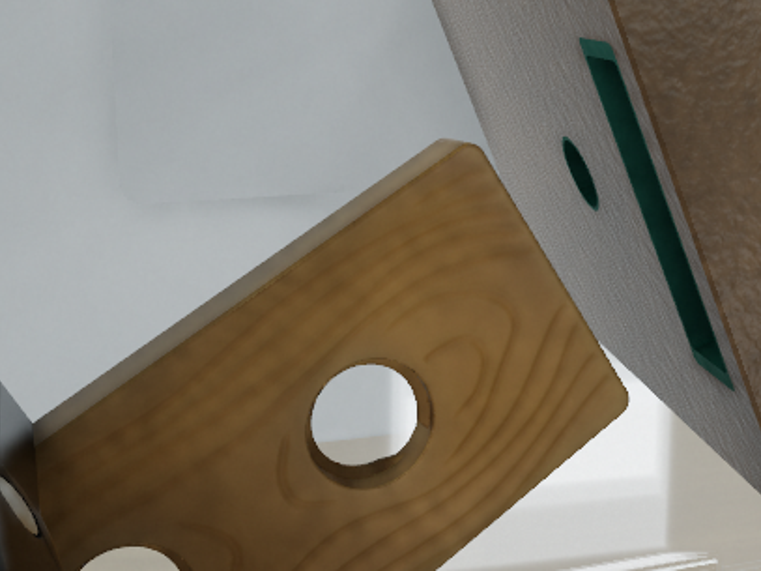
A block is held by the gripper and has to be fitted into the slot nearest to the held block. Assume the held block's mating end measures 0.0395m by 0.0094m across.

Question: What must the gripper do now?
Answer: Swing the block's back end 12° up in the image and 5° away from the camera, pivoting on its leading end. Move the block 3.3 mm toward the camera. Then push it straight in.

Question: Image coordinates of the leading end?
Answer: (543, 268)

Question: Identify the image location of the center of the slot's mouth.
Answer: (656, 214)

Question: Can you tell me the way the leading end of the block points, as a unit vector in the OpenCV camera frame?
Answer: [0.77, -0.55, 0.30]

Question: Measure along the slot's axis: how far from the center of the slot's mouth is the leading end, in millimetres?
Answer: 14.7 mm

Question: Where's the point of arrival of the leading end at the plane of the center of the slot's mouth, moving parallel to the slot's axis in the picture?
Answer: (650, 218)

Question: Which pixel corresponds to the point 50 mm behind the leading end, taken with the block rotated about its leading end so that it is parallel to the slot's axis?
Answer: (144, 453)
